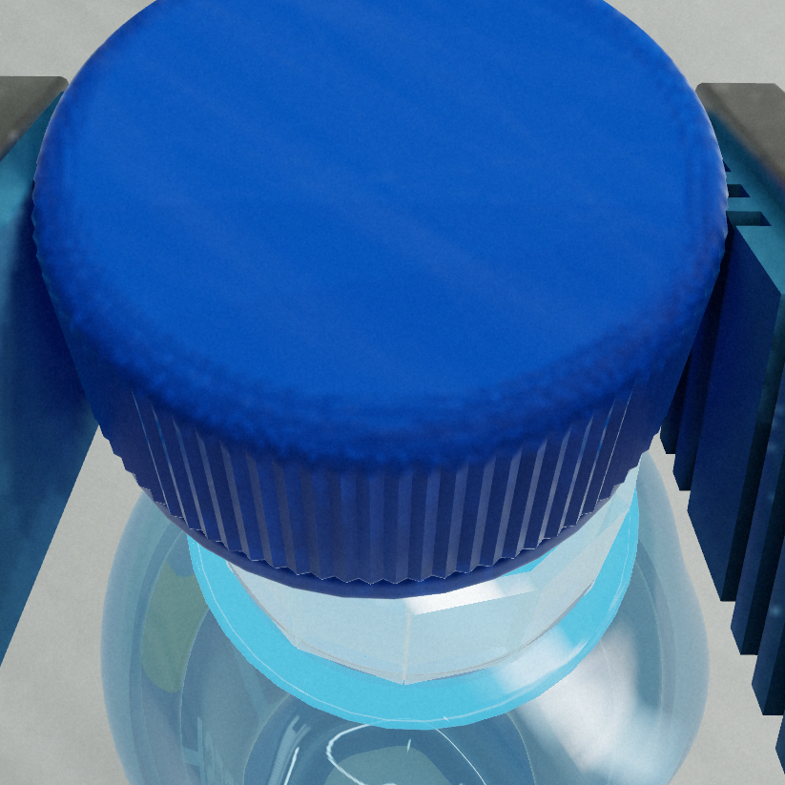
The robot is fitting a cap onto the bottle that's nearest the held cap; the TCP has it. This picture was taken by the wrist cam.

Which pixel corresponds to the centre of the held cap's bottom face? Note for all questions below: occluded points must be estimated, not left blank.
(379, 332)
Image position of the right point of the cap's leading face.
(658, 343)
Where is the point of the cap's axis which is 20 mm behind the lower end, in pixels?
(380, 143)
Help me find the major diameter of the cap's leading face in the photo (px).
559 px
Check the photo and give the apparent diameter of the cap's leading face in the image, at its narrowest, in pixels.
468 px
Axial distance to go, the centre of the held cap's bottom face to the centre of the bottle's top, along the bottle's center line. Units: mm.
6 mm
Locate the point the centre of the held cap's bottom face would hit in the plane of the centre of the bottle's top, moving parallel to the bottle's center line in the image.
(379, 374)
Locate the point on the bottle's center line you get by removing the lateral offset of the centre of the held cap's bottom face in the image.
(422, 343)
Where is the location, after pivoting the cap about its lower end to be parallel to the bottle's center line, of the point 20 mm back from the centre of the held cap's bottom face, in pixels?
(381, 149)
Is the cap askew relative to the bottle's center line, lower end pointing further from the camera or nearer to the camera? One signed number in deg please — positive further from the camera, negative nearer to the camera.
-1
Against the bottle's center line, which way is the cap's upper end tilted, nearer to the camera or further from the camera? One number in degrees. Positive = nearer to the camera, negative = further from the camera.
-1
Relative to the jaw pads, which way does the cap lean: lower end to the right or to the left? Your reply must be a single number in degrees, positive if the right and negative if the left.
0
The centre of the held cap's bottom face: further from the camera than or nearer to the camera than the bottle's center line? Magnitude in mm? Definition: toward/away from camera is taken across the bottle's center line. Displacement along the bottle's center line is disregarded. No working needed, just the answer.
Further, 1 mm
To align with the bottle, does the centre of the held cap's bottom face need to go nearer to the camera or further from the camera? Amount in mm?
Nearer, 1 mm
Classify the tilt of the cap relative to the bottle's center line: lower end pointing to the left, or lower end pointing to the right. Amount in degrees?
0 degrees
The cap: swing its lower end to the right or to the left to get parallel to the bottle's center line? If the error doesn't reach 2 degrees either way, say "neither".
neither
